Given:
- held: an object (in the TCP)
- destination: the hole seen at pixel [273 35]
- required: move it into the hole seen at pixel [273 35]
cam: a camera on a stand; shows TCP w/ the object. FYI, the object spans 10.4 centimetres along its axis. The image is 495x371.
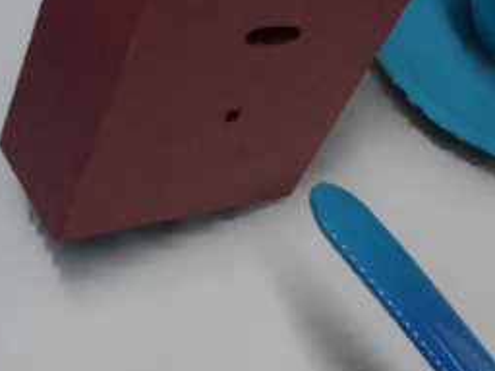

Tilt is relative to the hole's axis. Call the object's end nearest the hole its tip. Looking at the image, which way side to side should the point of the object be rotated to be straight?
Right
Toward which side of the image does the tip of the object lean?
Left
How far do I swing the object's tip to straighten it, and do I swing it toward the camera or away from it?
13°, away from the camera
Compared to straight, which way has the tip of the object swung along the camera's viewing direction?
Toward the camera
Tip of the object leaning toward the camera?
Yes
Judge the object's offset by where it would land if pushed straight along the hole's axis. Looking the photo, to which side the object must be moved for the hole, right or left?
Right
